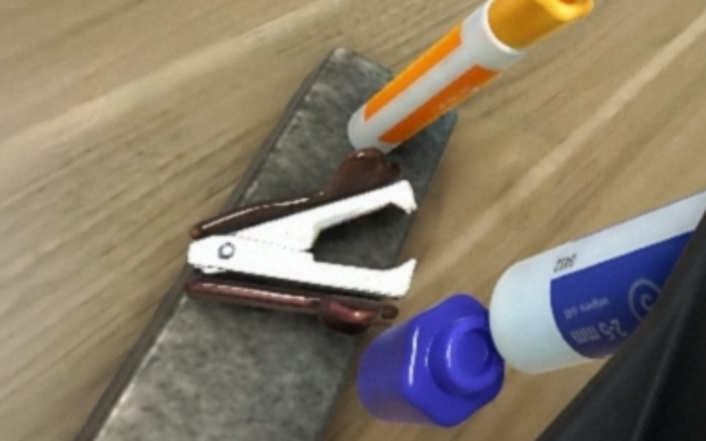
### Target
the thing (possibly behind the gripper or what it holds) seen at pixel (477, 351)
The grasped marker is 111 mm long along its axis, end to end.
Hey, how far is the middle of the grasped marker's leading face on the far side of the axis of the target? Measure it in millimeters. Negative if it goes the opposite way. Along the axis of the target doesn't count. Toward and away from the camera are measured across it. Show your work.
Leading end at (533, 314), target at (477, 351)
Gap along the axis ≈ 3.6 mm
Pushed straight on, it lands at (522, 318)
Its miss has a component of 49.6 px farther from the camera
Scale that way ≈ 5.52 px/mm
Offset = 49.6 / 5.52 = 9.0 mm
Final answer: 9.0
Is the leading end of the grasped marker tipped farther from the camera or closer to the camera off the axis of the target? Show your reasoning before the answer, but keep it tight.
Leading end at (533, 314)
30 mm back along its center line: (656, 276)
If it were straight, that would be at (646, 279)
The difference has a component of 10.3 px farther from the camera
At about 5.26 px/mm, that's 10.3 / 5.26 = 2.0 mm
Its back end leans asin(2.0 / 30) = 4° that way, so its leading end points closer to the camera
Final answer: closer
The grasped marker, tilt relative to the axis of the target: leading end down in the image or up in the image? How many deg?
0 degrees
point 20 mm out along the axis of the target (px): (545, 333)
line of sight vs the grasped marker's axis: 36 degrees
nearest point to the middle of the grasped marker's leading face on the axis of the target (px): (488, 348)
